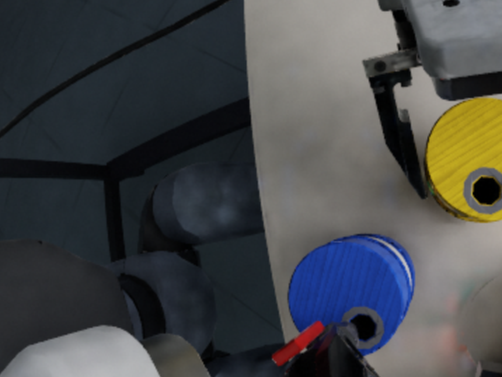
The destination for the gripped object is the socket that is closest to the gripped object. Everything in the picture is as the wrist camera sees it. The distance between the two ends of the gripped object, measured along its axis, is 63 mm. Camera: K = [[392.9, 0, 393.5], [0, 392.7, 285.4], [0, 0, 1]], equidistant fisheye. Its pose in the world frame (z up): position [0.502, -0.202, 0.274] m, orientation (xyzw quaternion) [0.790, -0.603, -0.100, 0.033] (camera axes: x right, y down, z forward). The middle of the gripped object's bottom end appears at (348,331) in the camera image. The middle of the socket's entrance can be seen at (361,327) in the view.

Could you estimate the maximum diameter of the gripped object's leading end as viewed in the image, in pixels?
21 px
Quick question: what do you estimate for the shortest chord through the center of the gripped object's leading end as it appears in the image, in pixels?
19 px
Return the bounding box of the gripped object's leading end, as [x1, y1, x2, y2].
[338, 321, 358, 340]
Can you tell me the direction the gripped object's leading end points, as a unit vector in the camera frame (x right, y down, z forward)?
[0.13, -0.17, 0.98]
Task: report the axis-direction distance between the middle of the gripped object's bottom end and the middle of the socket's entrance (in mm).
1.0 mm
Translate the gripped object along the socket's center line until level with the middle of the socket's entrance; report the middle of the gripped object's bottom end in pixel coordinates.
(348,330)
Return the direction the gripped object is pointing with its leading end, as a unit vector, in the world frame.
[0.00, -0.01, -1.00]
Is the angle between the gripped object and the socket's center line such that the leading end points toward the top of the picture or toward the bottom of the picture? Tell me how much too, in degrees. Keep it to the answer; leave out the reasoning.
0°
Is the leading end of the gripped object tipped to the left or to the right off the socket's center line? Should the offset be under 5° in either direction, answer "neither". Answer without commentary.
neither
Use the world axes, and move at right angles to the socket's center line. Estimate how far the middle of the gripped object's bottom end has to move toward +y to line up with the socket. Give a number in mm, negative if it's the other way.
-6.3
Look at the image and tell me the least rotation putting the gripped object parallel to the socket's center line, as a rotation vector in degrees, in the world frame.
[1, 0, 0]
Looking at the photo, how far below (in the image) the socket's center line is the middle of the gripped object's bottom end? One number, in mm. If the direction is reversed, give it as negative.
+1.6
